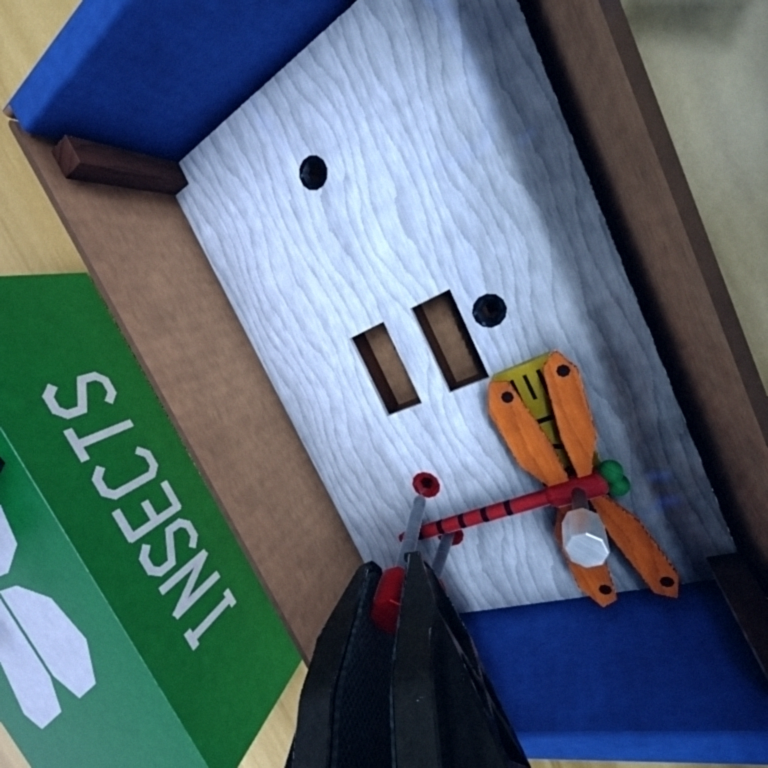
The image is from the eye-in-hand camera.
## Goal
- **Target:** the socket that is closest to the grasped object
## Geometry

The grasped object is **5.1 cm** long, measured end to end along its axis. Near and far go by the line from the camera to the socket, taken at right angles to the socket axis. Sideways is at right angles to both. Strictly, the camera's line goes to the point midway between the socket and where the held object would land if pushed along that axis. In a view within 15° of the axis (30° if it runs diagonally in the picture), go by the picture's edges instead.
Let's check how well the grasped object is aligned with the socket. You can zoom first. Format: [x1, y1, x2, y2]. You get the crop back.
[340, 450, 460, 570]
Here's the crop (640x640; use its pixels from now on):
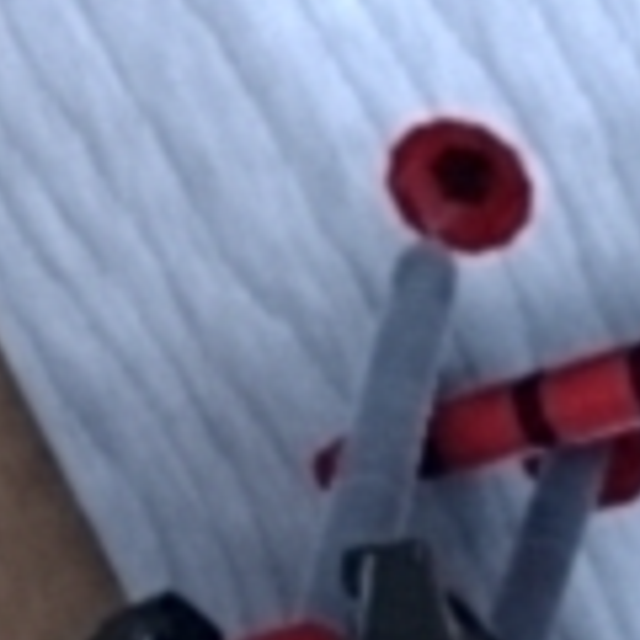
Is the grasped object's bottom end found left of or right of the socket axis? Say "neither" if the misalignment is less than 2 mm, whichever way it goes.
neither
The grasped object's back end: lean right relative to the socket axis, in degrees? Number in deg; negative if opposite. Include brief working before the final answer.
Leading end at [432, 248]
30 mm back along its center line: [353, 561]
If it were straight, that would be at [271, 561]
The difference has a component of 73.1 px right
At about 20.95 px/mm, that's 73.1 / 20.95 = 3.5 mm
Its back end leans asin(3.5 / 30) = 7° that way, so its leading end points left
Answer: 7
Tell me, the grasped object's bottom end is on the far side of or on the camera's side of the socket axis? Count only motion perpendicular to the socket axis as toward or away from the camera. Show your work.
Leading end at [432, 248], socket at [459, 186]
Gap along the axis ≈ 11.9 mm
Pushed straight in, it lands at [479, 155]
Its miss has a component of 36.5 px towards the camera
Scale that way ≈ 12.92 px/mm
Offset = 36.5 / 12.92 = 2.8 mm
Answer: camera's side
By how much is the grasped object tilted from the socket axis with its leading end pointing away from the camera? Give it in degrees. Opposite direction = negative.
5
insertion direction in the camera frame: [0.34, -0.28, 0.90]
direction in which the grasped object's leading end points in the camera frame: [0.21, -0.26, 0.94]
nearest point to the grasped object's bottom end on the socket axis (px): [410, 280]
